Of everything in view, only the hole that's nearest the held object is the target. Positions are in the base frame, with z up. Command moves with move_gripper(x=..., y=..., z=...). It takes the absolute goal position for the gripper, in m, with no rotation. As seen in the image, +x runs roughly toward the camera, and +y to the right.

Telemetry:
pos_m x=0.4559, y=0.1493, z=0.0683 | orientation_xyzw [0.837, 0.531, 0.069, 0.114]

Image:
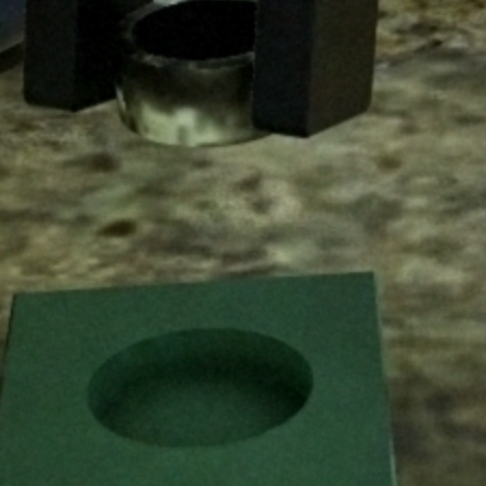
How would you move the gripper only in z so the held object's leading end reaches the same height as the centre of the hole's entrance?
move_gripper(x=0.4559, y=0.1493, z=0.0316)
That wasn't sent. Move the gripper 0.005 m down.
move_gripper(x=0.4559, y=0.1493, z=0.0633)
